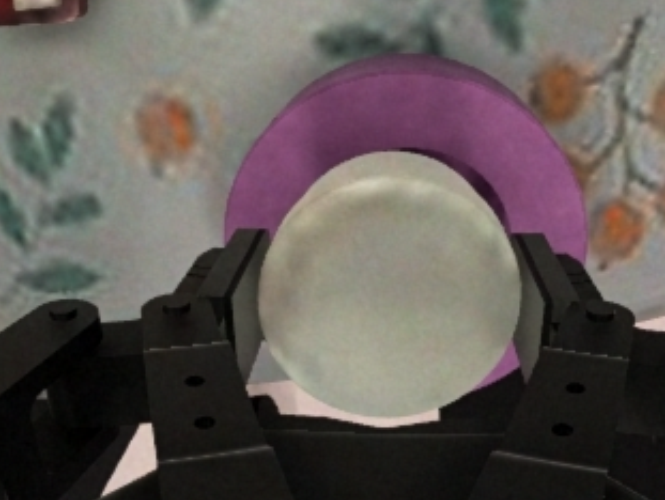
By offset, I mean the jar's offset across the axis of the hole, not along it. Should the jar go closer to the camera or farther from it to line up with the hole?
Farther
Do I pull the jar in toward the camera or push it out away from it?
Push it out away from the camera, 8.5 mm.
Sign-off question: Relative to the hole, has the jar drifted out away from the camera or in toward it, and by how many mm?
In toward the camera, 8.5 mm
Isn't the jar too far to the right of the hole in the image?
No
